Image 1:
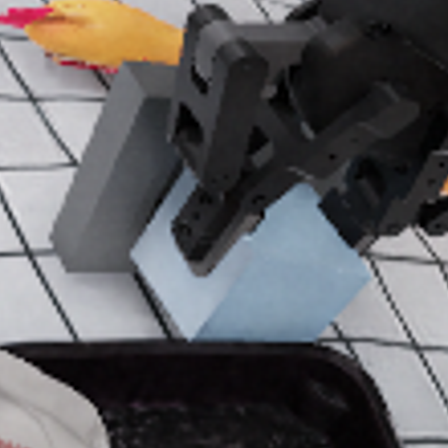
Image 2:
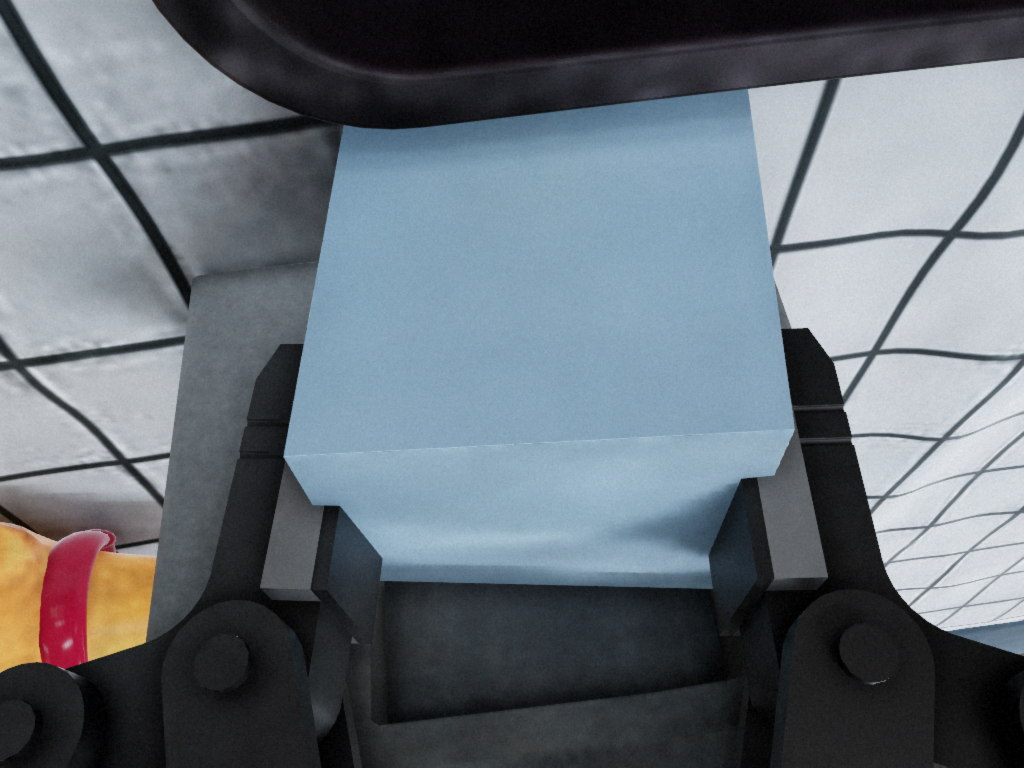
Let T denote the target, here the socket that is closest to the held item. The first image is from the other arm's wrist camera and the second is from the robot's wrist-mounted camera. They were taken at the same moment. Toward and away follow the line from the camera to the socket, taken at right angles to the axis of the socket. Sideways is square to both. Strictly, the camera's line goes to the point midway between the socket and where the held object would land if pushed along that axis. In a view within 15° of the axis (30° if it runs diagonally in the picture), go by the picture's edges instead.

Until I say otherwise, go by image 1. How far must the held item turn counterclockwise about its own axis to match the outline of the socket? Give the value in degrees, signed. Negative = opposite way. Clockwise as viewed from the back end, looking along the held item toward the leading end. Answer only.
8.1

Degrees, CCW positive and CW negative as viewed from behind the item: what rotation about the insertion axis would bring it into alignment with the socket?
8.1°

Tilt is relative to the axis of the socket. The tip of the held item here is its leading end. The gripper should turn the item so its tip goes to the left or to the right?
So the tip goes to the right.

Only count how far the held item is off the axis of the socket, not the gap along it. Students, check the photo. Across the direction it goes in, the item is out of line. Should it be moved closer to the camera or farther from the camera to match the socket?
Closer

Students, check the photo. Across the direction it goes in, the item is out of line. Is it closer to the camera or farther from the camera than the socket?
Farther

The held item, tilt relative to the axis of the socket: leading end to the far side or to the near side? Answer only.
far side
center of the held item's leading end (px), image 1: [219, 217]
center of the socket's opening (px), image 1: [233, 184]
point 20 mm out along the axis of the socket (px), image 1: [257, 224]
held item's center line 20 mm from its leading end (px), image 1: [244, 255]
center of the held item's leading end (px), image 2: [542, 420]
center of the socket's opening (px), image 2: [541, 520]
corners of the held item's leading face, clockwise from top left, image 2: [395, 283], [696, 286], [723, 590], [358, 580]
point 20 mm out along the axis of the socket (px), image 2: [542, 459]
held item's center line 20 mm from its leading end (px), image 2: [542, 355]
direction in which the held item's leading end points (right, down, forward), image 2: [0.03, 0.47, 0.88]
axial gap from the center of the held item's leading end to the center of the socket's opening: 4.6 mm
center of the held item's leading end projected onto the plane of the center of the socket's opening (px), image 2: [541, 434]
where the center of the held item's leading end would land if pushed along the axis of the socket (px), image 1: [214, 208]

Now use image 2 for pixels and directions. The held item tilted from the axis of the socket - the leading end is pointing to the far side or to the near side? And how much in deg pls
3.7 degrees to the far side
